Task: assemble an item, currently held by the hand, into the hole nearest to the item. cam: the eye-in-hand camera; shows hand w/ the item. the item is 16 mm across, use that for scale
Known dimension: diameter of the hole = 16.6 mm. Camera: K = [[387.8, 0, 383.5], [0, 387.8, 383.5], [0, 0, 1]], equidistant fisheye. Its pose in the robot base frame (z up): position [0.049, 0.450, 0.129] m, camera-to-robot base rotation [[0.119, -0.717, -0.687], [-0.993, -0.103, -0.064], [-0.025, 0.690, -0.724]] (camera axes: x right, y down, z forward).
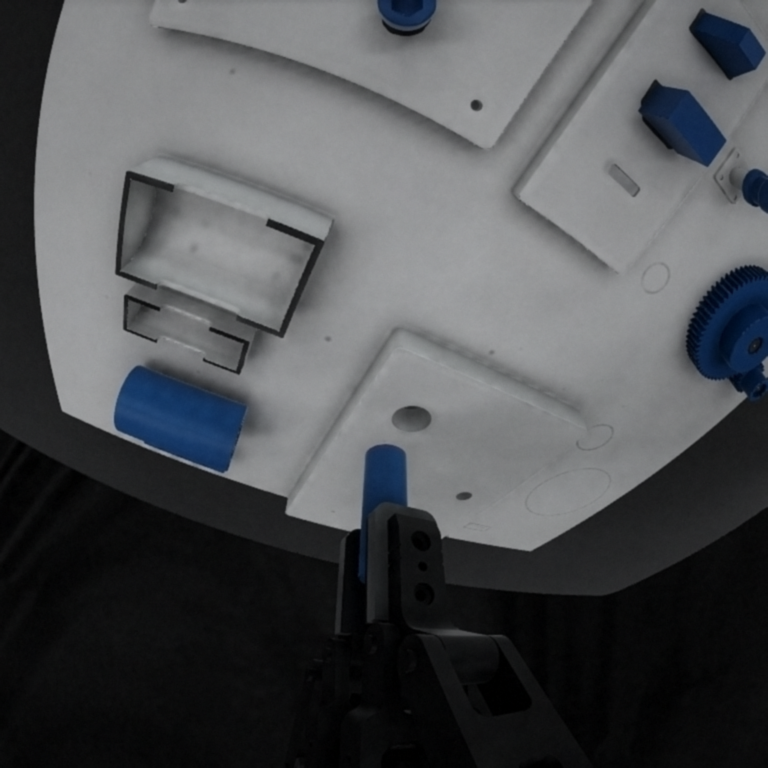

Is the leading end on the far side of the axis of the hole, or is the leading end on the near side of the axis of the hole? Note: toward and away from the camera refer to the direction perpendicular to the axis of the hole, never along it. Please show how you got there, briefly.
Leading end at [385, 455], hole at [411, 419]
Gap along the axis ≈ 20.7 mm
Pushed straight in, it lands at [386, 415]
Its miss has a component of 4.1 px to the near side
Scale that way ≈ 1.56 px/mm
Offset = 4.1 / 1.56 = 2.6 mm
Answer: near side
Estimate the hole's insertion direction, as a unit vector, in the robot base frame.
[0.00, 0.00, -1.00]
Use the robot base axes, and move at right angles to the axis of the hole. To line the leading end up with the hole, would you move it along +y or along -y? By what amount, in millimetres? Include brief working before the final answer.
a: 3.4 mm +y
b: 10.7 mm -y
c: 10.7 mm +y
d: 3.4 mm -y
Move right ≈ 10.4 mm, along [0.15, -0.99, 0.00]
Move to the far side ≈ 2.6 mm, along [-0.99, -0.15, 0.00]
y: 10.4 × -0.99 + 2.6 × -0.15 = -10.7 mm
Answer: b
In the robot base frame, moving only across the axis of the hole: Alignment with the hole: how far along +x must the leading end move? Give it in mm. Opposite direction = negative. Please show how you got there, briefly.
Move right ≈ 10.4 mm, along [0.15, -0.99, 0.00]
Move to the far side ≈ 2.6 mm, along [-0.99, -0.15, 0.00]
x: 10.4 × 0.15 + 2.6 × -0.99 = -1.0 mm
Answer: -1.0
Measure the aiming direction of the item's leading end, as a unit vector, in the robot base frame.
[-0.01, 0.01, -1.00]
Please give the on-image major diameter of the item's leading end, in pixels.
41
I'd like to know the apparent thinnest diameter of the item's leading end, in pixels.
24
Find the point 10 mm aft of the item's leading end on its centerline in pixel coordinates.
[385, 477]
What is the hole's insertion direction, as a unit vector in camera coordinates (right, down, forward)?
[0.02, -0.69, 0.72]
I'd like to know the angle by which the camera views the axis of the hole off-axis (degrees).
49
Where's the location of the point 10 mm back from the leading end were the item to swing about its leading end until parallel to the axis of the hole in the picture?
[385, 477]
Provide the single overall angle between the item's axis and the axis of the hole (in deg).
1
